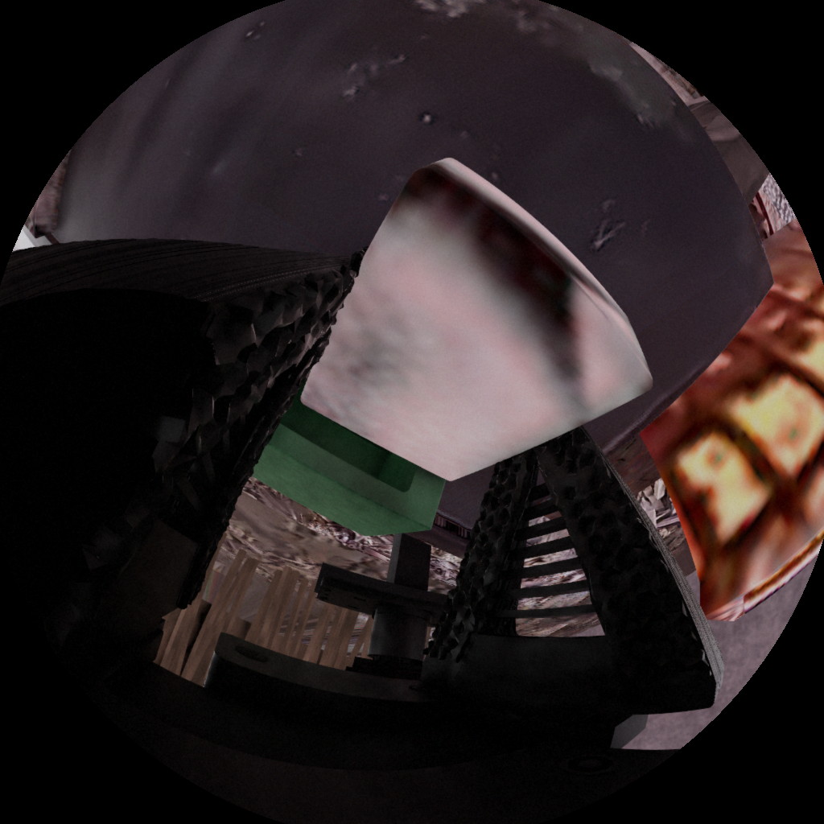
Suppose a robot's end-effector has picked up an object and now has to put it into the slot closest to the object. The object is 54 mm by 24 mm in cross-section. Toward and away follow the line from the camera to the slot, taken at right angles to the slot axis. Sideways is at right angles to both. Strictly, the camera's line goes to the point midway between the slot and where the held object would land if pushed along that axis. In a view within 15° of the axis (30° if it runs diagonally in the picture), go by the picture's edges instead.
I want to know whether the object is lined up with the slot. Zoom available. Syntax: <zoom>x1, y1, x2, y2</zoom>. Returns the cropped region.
<zoom>130, 110, 610, 590</zoom>
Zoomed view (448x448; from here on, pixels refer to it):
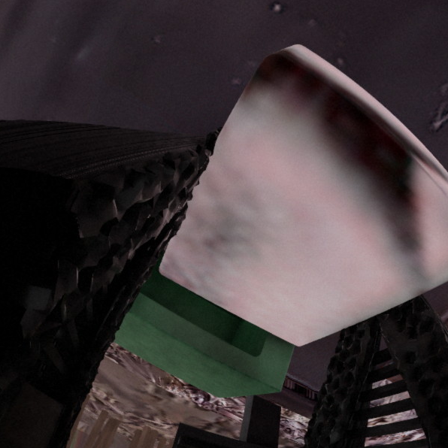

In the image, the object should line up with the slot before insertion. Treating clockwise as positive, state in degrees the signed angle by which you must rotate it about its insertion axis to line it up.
+3°

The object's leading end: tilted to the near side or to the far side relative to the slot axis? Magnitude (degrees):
near side, 1°

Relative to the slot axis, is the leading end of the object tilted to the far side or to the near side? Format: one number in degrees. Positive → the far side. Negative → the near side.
-1

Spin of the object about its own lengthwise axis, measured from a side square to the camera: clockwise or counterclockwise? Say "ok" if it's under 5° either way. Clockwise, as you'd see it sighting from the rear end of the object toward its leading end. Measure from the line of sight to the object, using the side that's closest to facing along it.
counterclockwise

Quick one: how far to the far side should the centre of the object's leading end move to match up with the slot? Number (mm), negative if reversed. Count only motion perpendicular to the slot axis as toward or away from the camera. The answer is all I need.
-9.1

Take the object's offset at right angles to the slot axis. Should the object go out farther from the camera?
No
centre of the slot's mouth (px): (198, 280)
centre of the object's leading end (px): (242, 285)
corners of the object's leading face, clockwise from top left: (188, 221), (310, 294), (298, 349), (156, 273)
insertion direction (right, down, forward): [-0.47, 0.40, 0.79]
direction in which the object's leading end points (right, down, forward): [-0.48, 0.40, 0.78]
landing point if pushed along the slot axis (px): (241, 287)
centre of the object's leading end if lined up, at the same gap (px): (199, 278)
